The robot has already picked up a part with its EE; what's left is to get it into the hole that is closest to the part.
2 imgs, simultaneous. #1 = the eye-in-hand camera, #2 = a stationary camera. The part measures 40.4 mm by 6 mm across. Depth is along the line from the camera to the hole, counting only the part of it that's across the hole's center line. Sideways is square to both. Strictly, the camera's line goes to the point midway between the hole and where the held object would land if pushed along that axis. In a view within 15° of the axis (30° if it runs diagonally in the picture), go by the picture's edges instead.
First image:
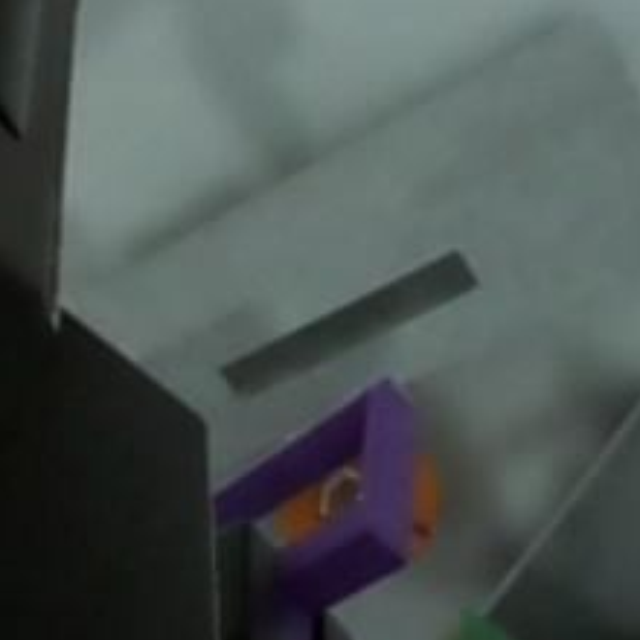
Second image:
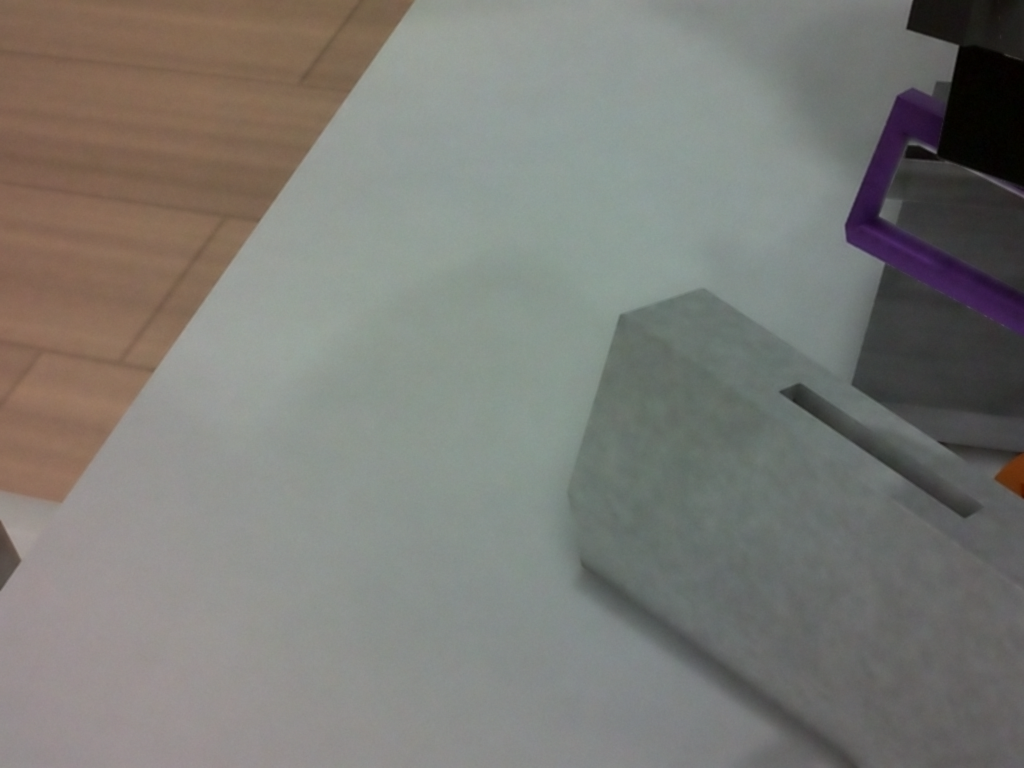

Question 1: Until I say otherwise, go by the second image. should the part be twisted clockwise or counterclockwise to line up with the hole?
clockwise
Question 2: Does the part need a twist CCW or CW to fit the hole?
It needs an 11° twist CW.
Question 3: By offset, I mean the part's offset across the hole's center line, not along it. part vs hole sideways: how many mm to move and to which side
1.8 mm, left
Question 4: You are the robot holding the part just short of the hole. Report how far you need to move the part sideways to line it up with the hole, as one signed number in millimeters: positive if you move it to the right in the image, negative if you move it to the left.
-1.8 mm
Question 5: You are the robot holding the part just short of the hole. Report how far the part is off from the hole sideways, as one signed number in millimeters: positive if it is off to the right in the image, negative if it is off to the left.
+1.8 mm
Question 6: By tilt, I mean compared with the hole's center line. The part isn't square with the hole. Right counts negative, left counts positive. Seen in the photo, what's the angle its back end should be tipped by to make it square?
2°
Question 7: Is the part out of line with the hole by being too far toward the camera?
Yes
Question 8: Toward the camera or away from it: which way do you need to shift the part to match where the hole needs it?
Away
